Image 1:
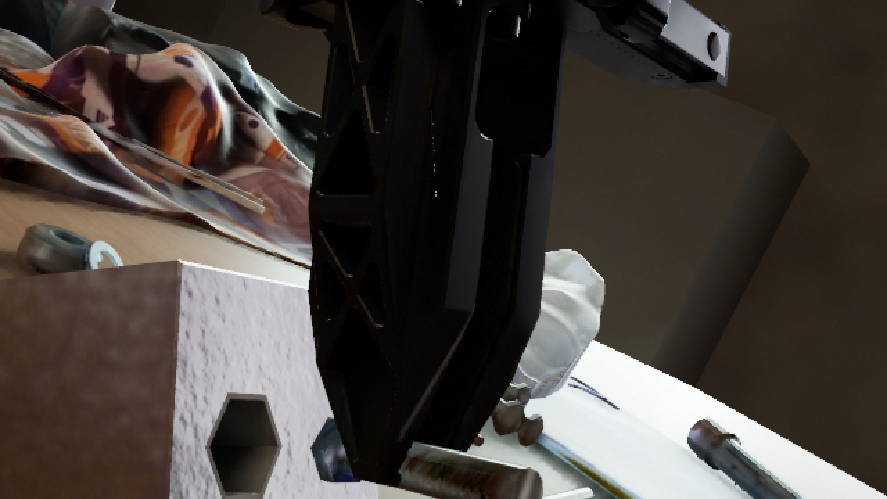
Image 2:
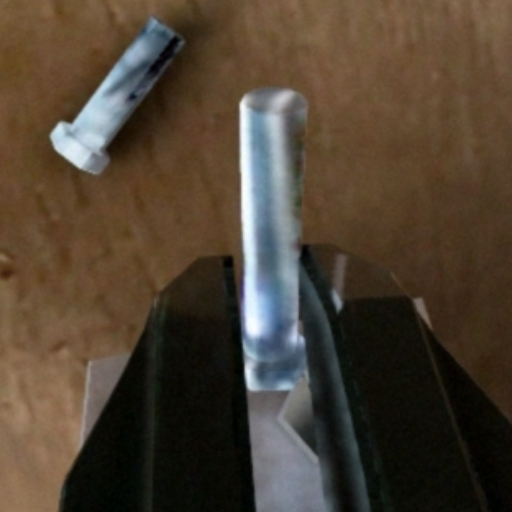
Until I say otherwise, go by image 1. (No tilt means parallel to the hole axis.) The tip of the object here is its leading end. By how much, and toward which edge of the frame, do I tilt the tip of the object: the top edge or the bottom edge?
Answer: 8° toward the bottom edge
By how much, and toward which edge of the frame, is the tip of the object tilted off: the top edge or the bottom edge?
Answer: 8° toward the top edge
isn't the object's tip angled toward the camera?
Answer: no
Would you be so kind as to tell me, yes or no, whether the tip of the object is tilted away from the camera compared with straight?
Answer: Yes
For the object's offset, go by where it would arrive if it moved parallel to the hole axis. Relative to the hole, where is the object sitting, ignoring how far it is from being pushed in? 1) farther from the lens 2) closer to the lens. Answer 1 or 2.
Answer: 1
